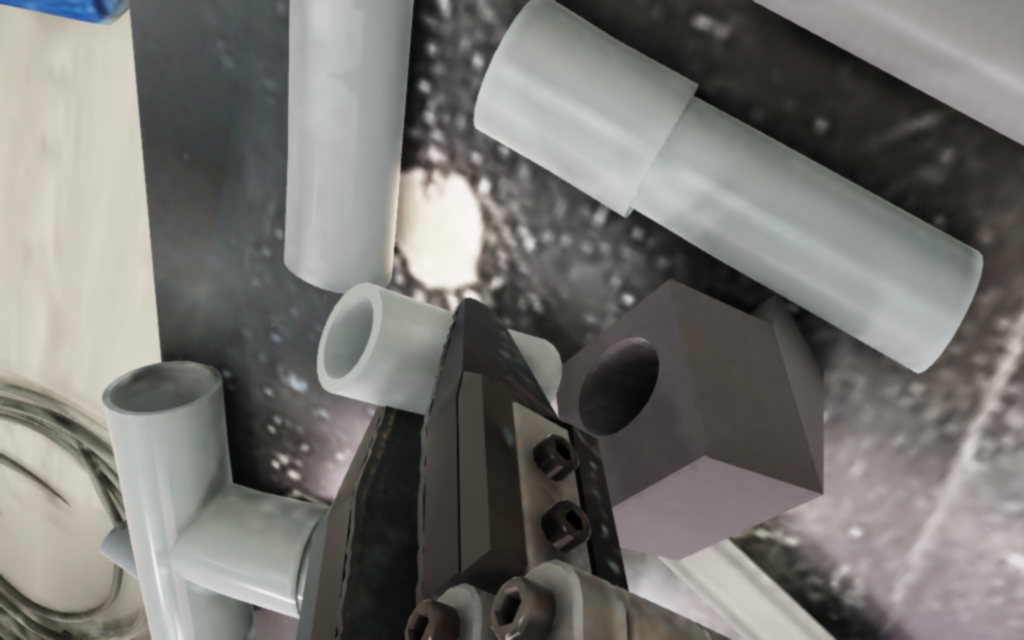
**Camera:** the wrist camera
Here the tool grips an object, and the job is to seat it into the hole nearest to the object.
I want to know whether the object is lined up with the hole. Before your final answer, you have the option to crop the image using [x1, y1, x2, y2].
[240, 180, 700, 640]
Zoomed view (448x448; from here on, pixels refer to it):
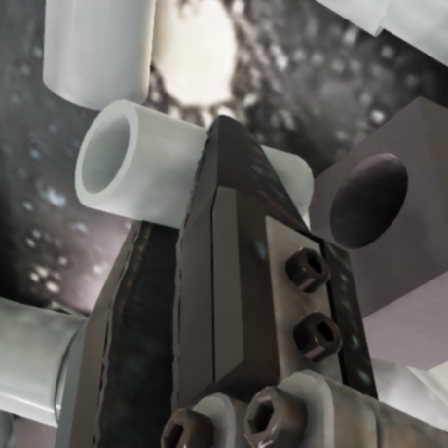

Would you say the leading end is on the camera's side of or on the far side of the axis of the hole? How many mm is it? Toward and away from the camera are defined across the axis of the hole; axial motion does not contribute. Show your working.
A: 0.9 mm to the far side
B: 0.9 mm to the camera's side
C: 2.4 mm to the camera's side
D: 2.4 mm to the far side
Leading end at (272, 198), hole at (366, 200)
Gap along the axis ≈ 19.3 mm
Pushed straight in, it lands at (351, 224)
Its miss has a component of 7.1 px away from the camera
Scale that way ≈ 3.0 px/mm
Offset = 7.1 / 3.0 = 2.4 mm
Final answer: D

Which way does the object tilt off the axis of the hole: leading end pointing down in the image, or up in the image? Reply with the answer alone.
up

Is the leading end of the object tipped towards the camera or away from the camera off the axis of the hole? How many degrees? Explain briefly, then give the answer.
If it were straight, the object would be seen about 60° from end-on
It's seen about 48° from end-on
Its back end leans 60 - 48 = 12° towards the camera, so its leading end points away from the camera
Final answer: away, 12°
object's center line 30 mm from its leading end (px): (140, 161)
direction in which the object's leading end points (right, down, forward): [0.72, 0.26, 0.64]
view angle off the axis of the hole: 53°
